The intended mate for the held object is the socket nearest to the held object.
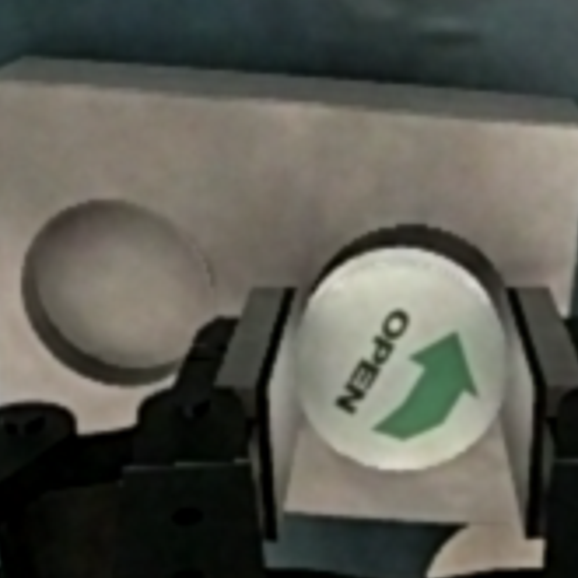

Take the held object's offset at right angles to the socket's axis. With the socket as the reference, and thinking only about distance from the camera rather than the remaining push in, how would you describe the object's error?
Closer to the camera than the target

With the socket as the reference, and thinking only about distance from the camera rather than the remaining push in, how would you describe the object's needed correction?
Further from the camera

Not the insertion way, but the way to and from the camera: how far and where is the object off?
3 mm too close to the camera

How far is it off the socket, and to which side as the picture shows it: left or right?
2 mm to the left

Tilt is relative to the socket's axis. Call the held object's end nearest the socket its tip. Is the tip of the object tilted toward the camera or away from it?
away

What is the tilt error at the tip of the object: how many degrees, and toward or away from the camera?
13° away from the camera
